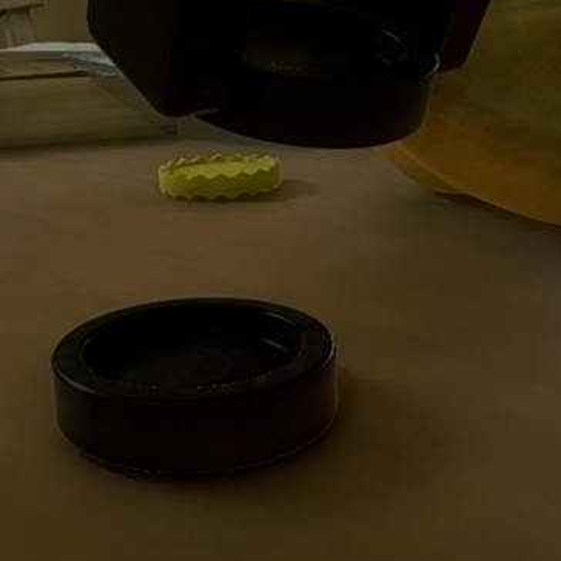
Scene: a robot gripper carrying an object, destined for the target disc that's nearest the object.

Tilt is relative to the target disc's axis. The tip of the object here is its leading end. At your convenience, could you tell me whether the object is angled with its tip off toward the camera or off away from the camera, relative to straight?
Away
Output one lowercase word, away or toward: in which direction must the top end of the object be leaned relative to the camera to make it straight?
away
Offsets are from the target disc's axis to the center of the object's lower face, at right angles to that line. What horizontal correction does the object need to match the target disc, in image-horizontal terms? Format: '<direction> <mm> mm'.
left 13 mm
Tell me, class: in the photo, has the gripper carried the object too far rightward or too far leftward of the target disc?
It has carried it too far rightward.
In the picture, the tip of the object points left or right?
left
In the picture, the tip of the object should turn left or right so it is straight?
right
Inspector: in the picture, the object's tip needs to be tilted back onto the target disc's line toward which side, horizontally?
Right
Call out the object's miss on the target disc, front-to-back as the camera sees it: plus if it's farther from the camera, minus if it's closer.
+11 mm
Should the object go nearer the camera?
Yes
